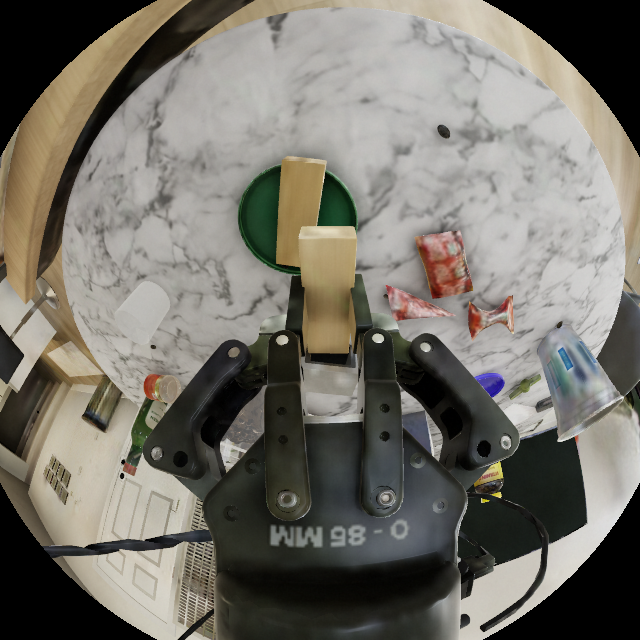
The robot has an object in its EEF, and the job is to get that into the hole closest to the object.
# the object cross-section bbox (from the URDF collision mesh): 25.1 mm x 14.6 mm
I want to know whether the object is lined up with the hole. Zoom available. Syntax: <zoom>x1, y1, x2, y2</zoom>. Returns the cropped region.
<zoom>220, 210, 410, 400</zoom>
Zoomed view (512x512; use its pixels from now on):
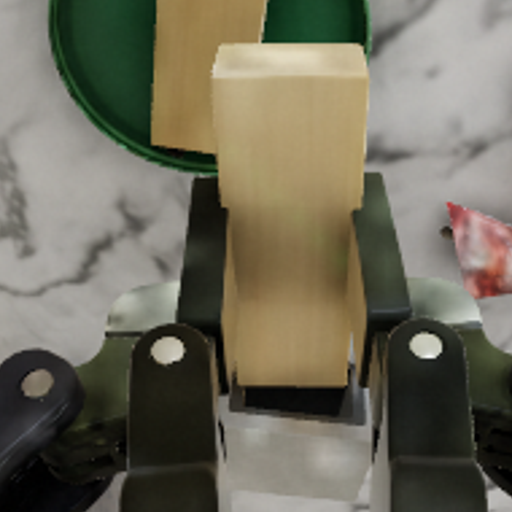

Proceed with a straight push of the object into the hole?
No. Tilt the object's rear end 6.9° right, pivoting on its leading end. Turn it 2.2° clockwise, as seen from its rear end. Move the object 3 mm right and 3 mm to the near side. Then push it straight in.

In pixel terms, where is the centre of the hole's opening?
x=299, y=387

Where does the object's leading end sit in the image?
x=292, y=363

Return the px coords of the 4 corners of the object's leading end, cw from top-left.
x=241, y=340, x=343, y=341, x=346, y=387, x=237, y=387

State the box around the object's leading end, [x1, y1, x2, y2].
[237, 340, 346, 387]

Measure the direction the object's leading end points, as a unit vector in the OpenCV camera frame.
[0.03, 0.73, 0.69]

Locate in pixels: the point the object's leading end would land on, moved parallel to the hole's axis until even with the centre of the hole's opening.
x=289, y=376

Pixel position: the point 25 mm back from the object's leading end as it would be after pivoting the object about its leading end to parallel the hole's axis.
x=306, y=286
